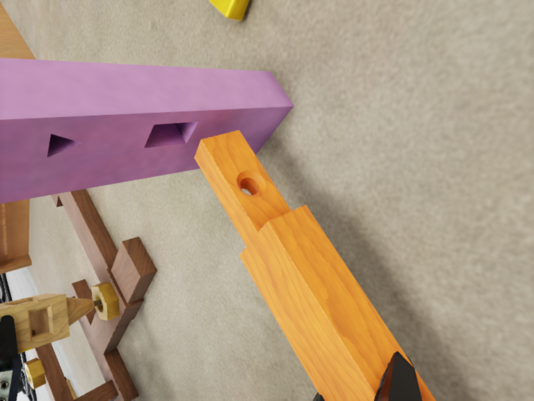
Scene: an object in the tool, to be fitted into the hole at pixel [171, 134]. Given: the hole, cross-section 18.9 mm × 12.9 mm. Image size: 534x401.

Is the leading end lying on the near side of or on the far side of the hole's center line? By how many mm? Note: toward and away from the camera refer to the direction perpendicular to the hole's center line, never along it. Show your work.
Leading end at (216, 143), hole at (171, 134)
Gap along the axis ≈ 7.1 mm
Pushed straight in, it lands at (208, 130)
Its miss has a component of 13.9 px to the far side
Scale that way ≈ 1.34 px/mm
Offset = 13.9 / 1.34 = 10.4 mm
So: Far side, 10.4 mm

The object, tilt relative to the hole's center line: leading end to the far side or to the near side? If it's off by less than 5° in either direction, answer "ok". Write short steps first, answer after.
If it were straight, the object would be seen about 63° from end-on
It's seen about 63° from end-on
Its back end leans 63 - 63 = 0°
So: ok

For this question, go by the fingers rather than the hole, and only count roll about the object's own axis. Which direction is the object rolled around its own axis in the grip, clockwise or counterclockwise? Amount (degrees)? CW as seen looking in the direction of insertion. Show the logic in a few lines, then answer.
Across its leading end, its midline runs from (196, 148) to (234, 138)
Square in the fingers, that would run from (198, 145) to (233, 141)
So it's rolled about 11° counterclockwise
So: Counterclockwise, 11°

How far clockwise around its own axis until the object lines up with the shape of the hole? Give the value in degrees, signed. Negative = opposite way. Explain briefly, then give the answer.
Across its leading end, its midline runs from (196, 148) to (234, 138)
Matched to the hole, that would run from (198, 146) to (233, 141)
So it's rolled about 10° counterclockwise
So: 10

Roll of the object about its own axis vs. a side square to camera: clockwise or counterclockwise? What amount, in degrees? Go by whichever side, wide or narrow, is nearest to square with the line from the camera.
Clockwise, 33°

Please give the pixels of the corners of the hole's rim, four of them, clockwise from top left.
(154, 124), (198, 121), (186, 143), (143, 148)

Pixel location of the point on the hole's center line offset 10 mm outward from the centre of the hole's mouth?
(183, 155)

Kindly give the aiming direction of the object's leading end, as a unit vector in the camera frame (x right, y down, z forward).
[-0.52, -0.81, 0.27]

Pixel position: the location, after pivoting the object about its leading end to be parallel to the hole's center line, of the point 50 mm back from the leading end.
(280, 249)
